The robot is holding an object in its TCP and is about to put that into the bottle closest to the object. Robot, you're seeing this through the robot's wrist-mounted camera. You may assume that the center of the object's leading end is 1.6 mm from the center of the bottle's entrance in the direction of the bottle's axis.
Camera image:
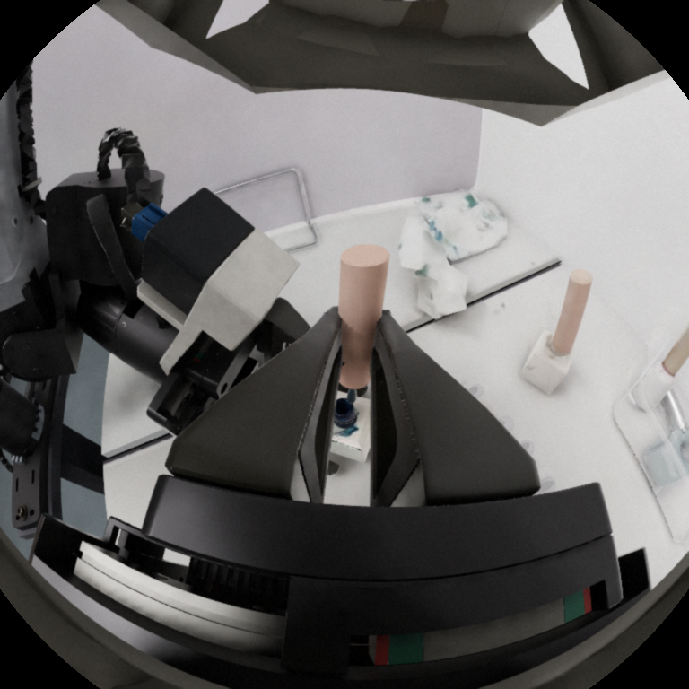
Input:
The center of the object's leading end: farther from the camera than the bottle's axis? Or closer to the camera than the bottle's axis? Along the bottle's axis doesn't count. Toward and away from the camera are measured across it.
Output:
Farther
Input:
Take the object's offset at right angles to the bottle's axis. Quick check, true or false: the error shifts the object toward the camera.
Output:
False
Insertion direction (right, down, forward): [0.11, 0.60, 0.79]
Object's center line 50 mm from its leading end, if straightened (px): [339, 338]
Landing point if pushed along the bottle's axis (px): [351, 402]
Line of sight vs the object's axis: 27 degrees
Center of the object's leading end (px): [351, 400]
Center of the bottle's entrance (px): [342, 407]
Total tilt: 8 degrees
